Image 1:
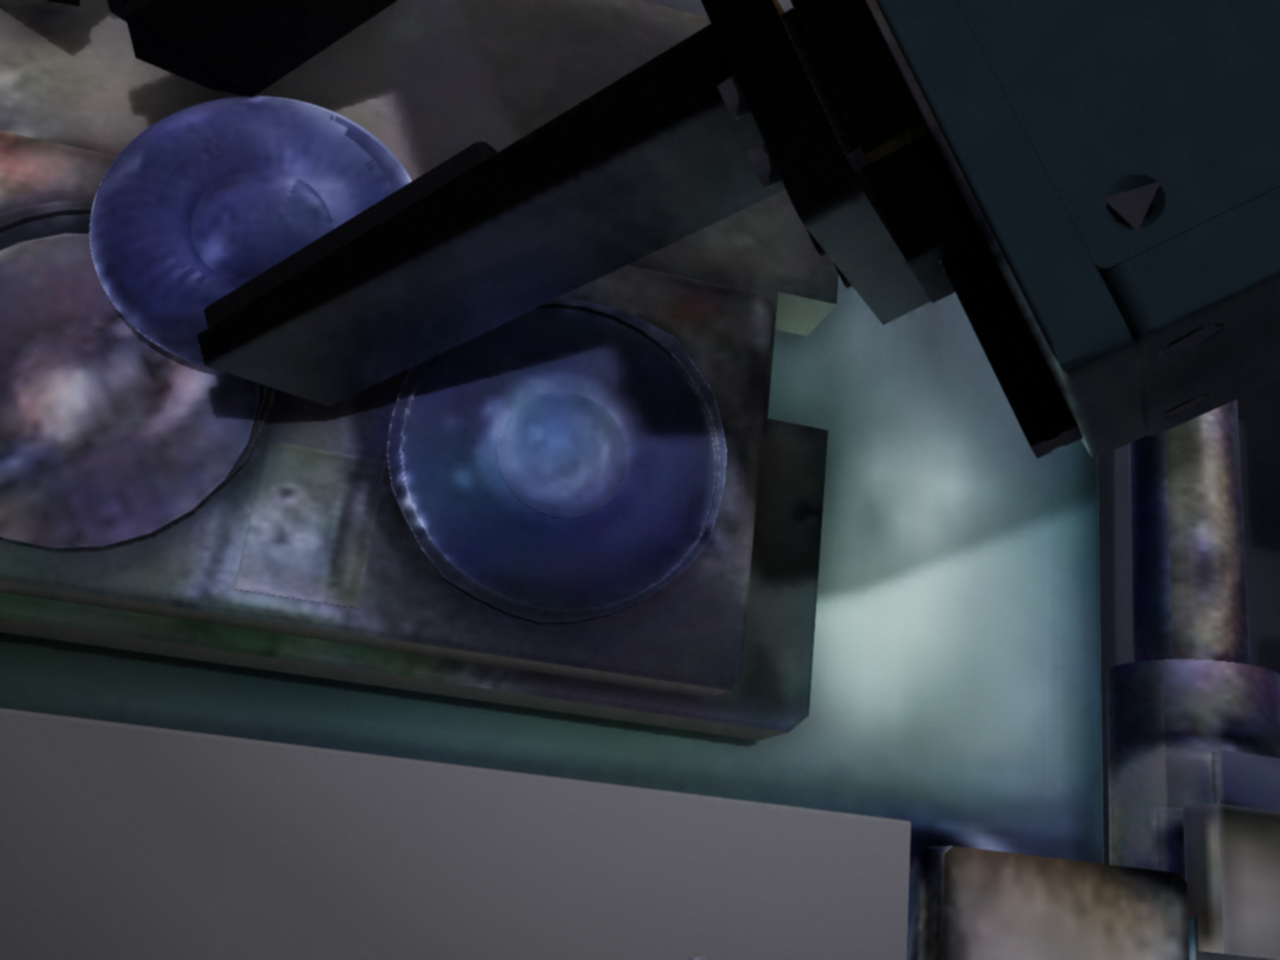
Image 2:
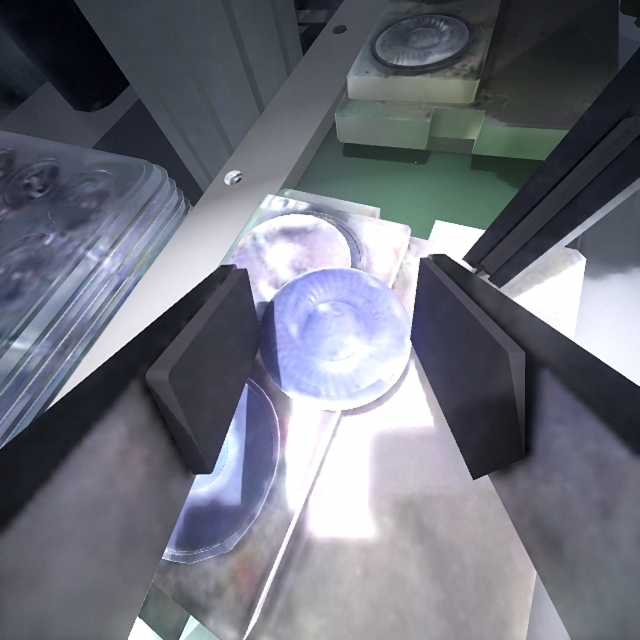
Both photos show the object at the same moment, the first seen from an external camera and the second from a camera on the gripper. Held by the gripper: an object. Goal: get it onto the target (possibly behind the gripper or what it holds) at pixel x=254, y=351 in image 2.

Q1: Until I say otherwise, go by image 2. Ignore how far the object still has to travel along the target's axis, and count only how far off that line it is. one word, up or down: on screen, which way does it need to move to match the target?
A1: down

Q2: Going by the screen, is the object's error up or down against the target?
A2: The error is up on the screen.

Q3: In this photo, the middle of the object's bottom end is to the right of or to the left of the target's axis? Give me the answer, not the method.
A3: right

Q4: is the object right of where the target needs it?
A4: yes

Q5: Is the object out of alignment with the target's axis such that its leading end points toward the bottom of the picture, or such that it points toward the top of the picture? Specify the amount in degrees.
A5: down, 0.5 degrees

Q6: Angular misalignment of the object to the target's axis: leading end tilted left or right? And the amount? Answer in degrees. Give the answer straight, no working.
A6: left, 5.3 degrees

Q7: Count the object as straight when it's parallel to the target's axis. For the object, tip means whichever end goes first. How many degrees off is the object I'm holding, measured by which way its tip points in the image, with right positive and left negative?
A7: -5.3°
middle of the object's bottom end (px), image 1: [262, 229]
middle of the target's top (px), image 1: [336, 403]
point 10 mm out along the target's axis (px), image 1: [336, 378]
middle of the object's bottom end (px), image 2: [333, 330]
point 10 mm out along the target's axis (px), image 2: [241, 341]
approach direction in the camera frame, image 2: [0.16, 0.39, 0.91]
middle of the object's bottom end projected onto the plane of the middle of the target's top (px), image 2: [335, 335]
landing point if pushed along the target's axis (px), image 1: [264, 243]
